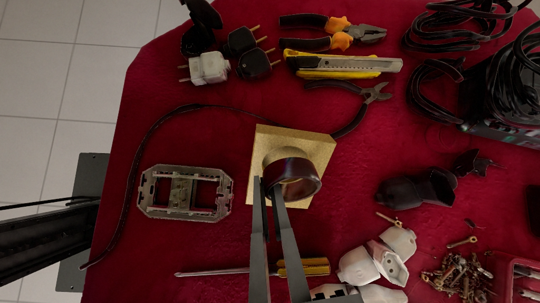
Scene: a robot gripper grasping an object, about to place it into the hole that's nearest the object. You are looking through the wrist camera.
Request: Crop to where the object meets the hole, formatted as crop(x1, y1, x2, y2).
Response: crop(220, 120, 320, 220)
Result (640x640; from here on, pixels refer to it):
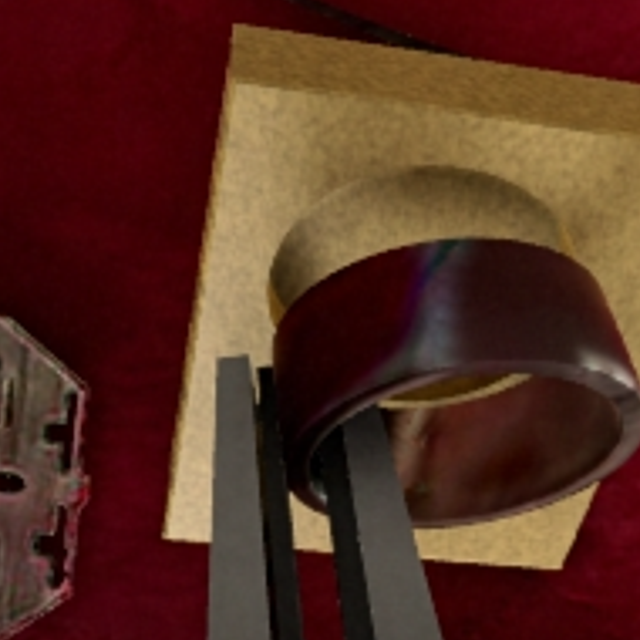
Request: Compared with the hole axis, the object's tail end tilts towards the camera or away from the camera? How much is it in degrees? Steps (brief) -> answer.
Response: If it were straight, the object would be seen about 40° from end-on
It's seen about 57° from end-on
Its tail end leans 57 - 40 = 17° away from the camera, so its leading end points towards the camera
=> Away, 17 degrees
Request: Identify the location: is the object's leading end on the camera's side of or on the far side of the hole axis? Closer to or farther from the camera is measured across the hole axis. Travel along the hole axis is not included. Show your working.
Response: Leading end at (439, 338), hole at (423, 292)
Gap along the axis ≈ 16.7 mm
Pushed straight in, it lands at (421, 266)
Its miss has a component of 25.6 px towards the camera
Scale that way ≈ 5.48 px/mm
Offset = 25.6 / 5.48 = 4.7 mm
=> Camera's side
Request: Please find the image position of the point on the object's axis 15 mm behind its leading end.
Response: (463, 440)
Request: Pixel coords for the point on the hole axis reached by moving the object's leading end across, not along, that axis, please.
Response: (441, 366)
